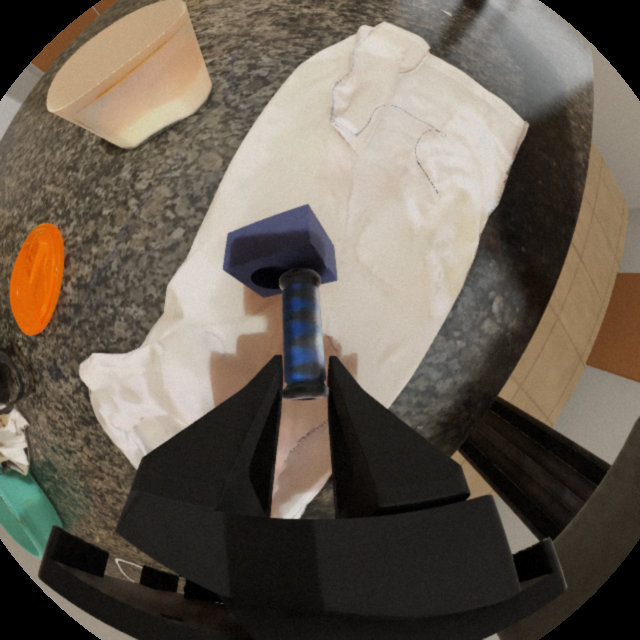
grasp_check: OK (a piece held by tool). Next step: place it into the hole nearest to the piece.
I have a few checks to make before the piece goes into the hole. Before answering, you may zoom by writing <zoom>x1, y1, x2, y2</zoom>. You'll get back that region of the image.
<zoom>150, 180, 410, 440</zoom>
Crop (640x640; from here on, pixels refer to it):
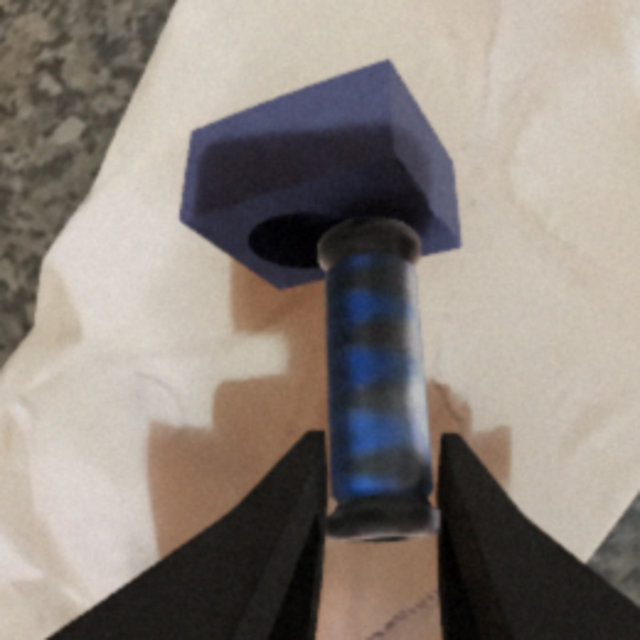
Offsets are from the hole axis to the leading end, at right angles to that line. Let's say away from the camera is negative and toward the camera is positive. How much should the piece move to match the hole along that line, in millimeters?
-5.4 mm
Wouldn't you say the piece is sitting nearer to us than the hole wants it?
Yes
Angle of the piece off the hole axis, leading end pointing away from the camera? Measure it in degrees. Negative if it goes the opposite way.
1
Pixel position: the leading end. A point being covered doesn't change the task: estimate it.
[369, 241]
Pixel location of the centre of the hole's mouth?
[305, 242]
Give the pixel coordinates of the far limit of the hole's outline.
[307, 268]
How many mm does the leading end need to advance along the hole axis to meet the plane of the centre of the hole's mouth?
2.8 mm
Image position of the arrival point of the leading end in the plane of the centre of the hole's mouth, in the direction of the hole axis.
[368, 229]
